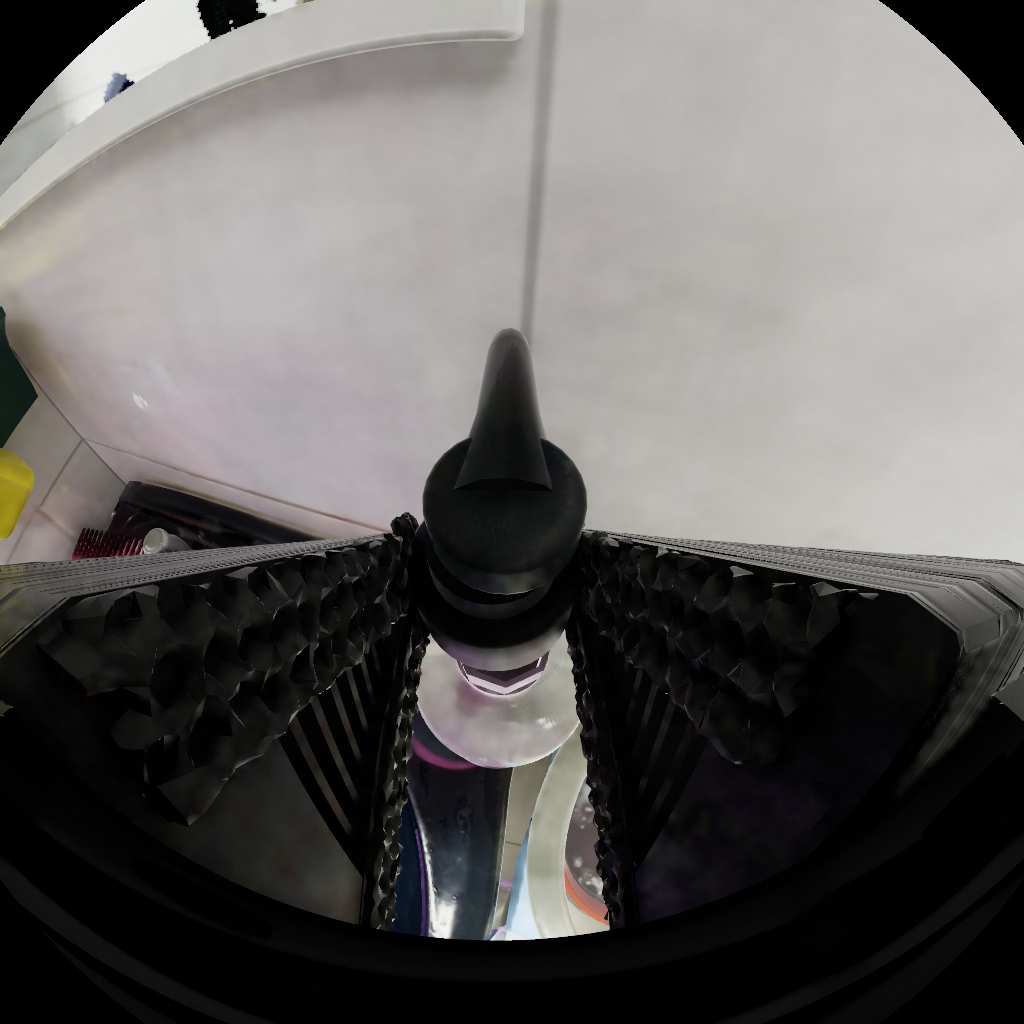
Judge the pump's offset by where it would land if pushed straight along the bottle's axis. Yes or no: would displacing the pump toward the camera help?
Yes
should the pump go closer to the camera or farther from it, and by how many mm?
closer to the camera, 3.2 mm
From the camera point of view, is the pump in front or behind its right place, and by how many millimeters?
Behind, 3.2 mm
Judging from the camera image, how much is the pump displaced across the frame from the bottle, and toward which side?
1.9 mm toward the left
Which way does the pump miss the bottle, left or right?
left
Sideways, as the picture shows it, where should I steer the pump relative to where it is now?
Further right
